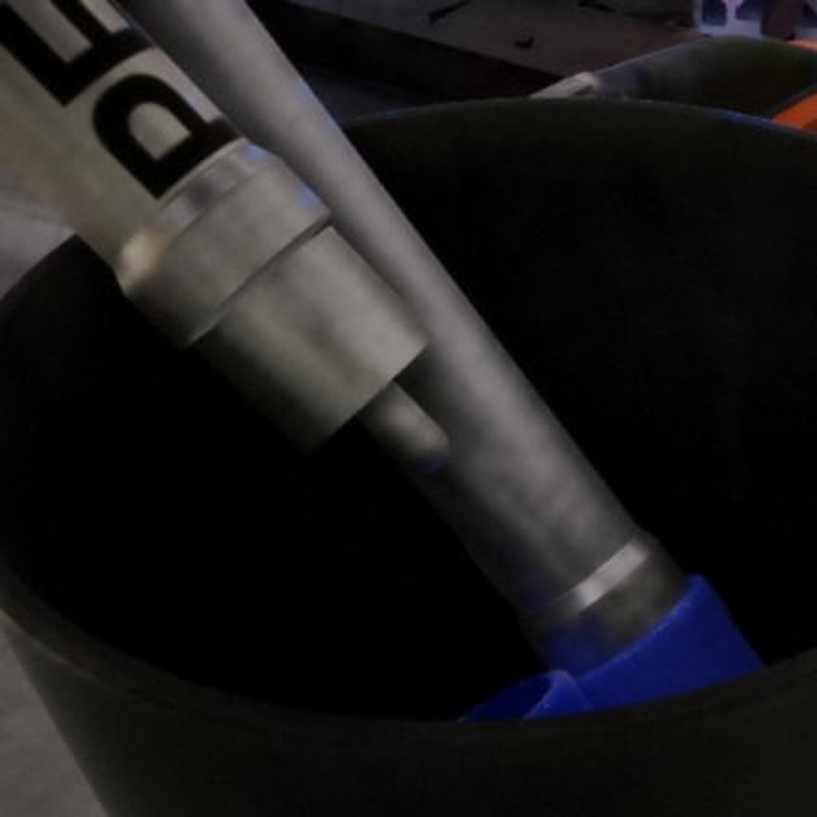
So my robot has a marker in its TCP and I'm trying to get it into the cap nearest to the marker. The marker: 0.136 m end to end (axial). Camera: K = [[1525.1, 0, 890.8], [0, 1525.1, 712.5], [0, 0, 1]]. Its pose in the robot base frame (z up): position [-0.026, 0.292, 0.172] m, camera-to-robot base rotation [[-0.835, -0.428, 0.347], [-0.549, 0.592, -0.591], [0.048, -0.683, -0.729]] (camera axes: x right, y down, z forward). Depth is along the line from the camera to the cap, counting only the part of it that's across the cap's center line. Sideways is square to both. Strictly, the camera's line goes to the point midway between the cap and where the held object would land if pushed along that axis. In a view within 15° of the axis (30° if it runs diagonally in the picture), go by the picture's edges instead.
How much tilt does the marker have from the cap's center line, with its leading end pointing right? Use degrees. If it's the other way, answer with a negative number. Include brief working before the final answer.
Leading end at (441, 466)
30 mm back along its center line: (136, 160)
If it were straight, that would be at (197, 118)
The difference has a component of 74.0 px left
At about 13.94 px/mm, that's 74.0 / 13.94 = 5.3 mm
Its tail end leans asin(5.3 / 30) = 10° that way, so its leading end points right
Answer: 10
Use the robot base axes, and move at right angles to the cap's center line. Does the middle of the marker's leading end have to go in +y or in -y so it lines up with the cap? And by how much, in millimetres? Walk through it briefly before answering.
Move right ≈ -10.1 mm, along [-0.36, -0.89, 0.30]
Move away from the camera ≈ 5.3 mm, along [0.68, -0.46, -0.57]
y: -10.1 × -0.89 + 5.3 × -0.46 = 6.6 mm
Answer: 6.6 mm +y
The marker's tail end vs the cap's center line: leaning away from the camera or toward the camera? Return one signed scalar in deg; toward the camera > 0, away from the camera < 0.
1
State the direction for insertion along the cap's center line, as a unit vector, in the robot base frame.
[-0.64, 0.00, -0.77]
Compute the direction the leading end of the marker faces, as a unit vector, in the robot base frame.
[-0.68, -0.17, -0.71]
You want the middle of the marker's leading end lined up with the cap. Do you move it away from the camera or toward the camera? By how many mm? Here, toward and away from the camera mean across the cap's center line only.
5.3 mm away
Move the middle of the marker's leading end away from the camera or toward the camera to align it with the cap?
away
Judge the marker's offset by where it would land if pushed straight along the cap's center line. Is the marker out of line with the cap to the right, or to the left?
right
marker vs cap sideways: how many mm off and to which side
10.1 mm, right
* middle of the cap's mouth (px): (478, 728)
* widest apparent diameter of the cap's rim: 178 px
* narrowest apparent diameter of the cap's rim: 35 px
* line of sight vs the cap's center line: 78 degrees
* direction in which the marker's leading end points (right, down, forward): [0.62, 0.68, 0.38]
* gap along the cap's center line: 20.3 mm
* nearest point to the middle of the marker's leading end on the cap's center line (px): (332, 532)
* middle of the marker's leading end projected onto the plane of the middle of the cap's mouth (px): (585, 671)
